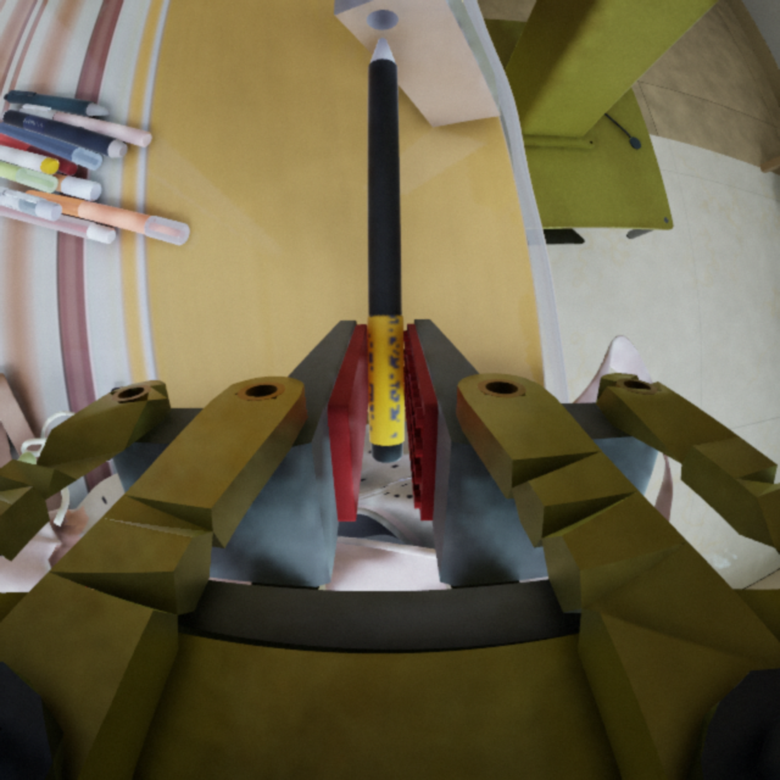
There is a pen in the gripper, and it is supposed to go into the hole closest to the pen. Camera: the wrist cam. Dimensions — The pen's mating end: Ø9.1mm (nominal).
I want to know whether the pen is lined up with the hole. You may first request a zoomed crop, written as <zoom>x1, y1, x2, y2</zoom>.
<zoom>330, 0, 470, 140</zoom>
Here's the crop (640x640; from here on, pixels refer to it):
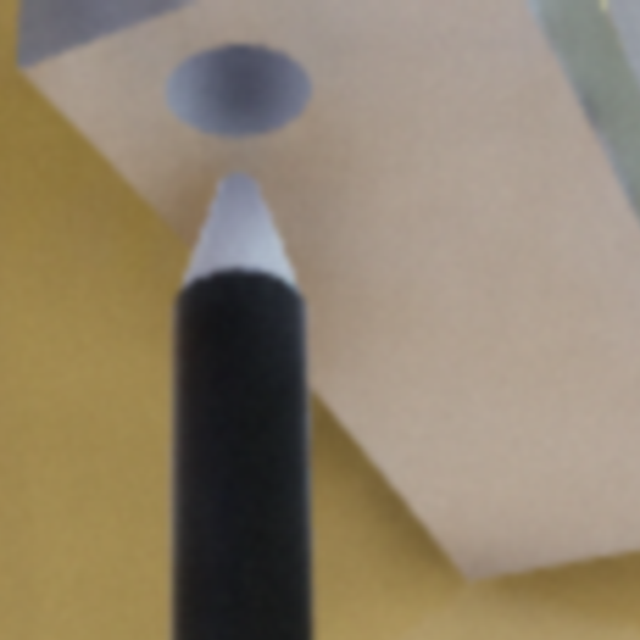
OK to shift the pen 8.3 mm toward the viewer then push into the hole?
Not yet. Tilt the pen's tail end 2° toward the viewer, pivoting on its leading end. Then make that move, and guide it straight in.
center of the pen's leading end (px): [238, 173]
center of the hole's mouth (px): [238, 91]
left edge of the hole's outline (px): [164, 95]
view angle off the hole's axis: 43°
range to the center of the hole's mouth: 14.2 cm
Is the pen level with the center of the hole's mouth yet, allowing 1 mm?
yes
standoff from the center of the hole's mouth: 0.7 mm
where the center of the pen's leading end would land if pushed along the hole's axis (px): [238, 166]
